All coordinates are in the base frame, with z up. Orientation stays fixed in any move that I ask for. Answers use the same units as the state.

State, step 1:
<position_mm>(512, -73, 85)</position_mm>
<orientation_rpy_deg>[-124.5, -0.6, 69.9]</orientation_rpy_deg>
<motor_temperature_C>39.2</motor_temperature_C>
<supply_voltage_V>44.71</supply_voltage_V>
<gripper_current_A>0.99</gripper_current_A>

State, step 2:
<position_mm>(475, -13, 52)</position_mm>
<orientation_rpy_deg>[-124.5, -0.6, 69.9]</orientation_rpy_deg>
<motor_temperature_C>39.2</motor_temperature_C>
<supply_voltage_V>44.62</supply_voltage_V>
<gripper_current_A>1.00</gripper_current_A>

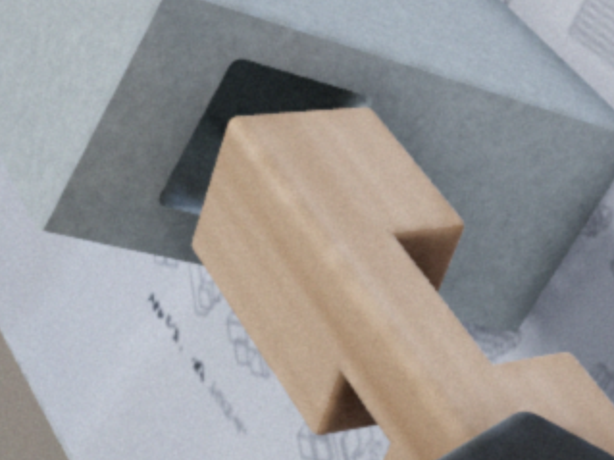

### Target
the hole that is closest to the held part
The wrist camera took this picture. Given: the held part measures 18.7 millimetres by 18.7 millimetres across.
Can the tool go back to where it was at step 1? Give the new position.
(512, -73, 85)
